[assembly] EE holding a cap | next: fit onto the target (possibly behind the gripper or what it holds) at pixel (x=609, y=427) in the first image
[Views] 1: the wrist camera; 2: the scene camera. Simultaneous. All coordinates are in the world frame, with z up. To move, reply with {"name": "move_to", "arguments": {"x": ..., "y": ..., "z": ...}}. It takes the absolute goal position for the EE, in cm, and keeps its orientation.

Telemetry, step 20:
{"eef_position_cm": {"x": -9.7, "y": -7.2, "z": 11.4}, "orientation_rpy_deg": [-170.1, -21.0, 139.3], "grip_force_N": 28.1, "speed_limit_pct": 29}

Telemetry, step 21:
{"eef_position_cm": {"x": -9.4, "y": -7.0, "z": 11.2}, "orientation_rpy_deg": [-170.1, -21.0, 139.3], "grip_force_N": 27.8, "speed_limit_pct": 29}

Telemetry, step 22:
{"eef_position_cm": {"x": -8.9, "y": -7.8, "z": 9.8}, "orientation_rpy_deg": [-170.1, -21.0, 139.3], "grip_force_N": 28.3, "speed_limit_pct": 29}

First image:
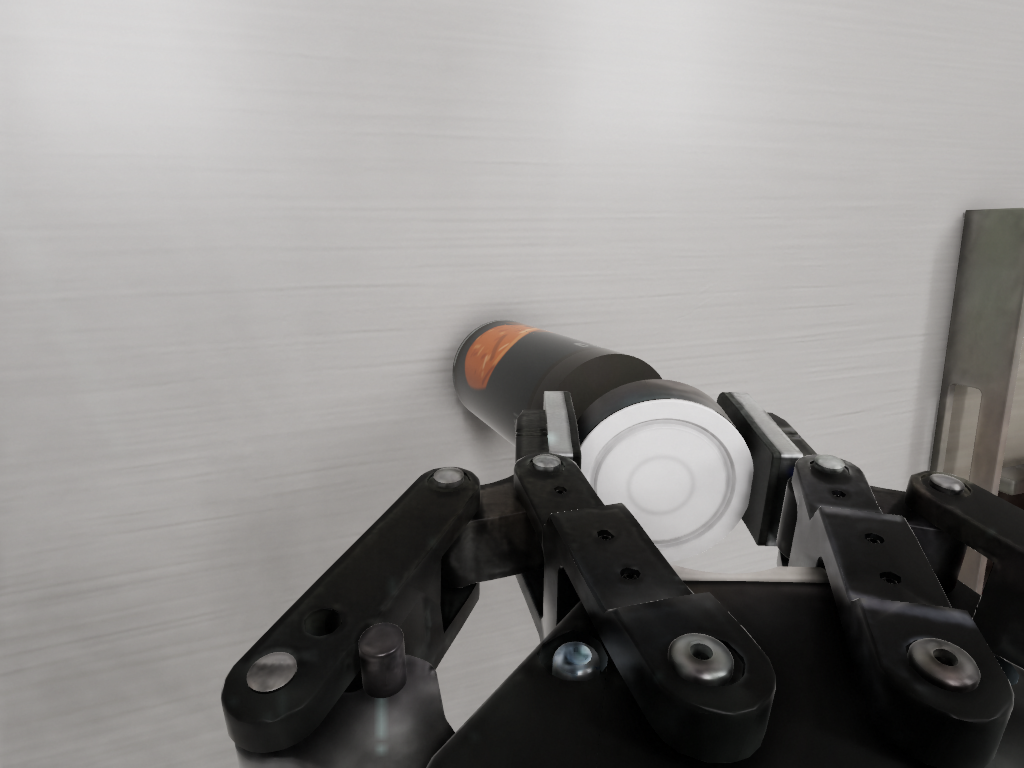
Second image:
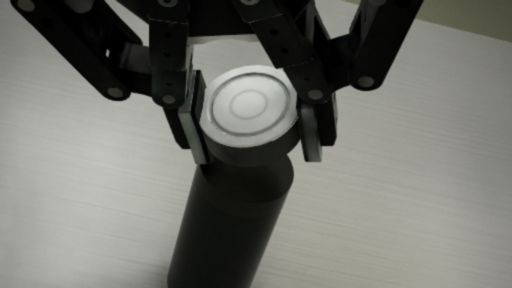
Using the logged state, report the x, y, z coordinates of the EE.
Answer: {"x": -8.9, "y": -7.8, "z": 9.8}
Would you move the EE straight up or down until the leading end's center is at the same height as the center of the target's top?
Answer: {"name": "move_to", "arguments": {"x": -8.9, "y": -7.8, "z": 7.4}}
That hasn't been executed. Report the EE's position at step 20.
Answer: {"x": -9.7, "y": -7.2, "z": 11.4}
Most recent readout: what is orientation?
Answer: [-170.1, -21.0, 139.3]
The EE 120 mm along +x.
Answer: {"name": "move_to", "arguments": {"x": 3.1, "y": -7.8, "z": 9.8}}
